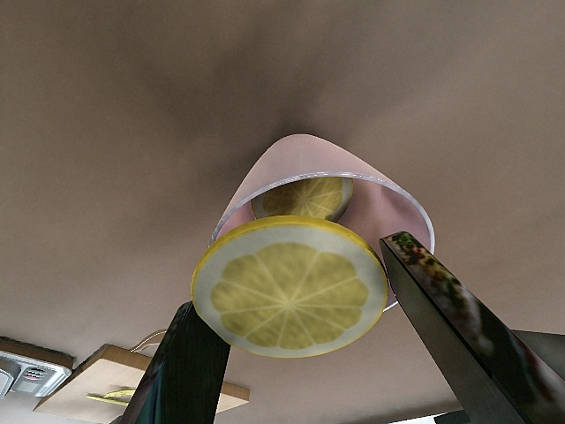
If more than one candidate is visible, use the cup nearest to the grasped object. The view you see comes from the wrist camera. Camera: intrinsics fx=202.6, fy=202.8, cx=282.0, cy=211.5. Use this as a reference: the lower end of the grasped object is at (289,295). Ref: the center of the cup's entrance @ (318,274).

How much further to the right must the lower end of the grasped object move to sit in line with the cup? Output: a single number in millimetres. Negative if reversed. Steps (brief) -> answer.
Leading end at (289,295), cup at (318,274)
Gap along the axis ≈ 7.7 mm
Pushed straight in, it lands at (288,275)
Its miss has a component of 29.9 px to the left
Scale that way ≈ 2.93 px/mm
Offset = 29.9 / 2.93 = 10.2 mm
Answer: 10.2
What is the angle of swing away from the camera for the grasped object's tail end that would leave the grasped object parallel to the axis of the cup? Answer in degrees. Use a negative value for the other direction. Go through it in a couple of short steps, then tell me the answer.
If it were straight, the grasped object would be seen about 56° from end-on
It's seen about 50° from end-on
Its tail end leans 56 - 50 = 6° nearer to the camera, so its leading end points further from the camera
Answer: 6
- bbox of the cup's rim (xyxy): [211, 176, 430, 328]
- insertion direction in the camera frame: [-0.01, -0.55, 0.83]
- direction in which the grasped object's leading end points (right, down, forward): [0.00, -0.47, 0.88]
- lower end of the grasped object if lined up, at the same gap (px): (322,294)
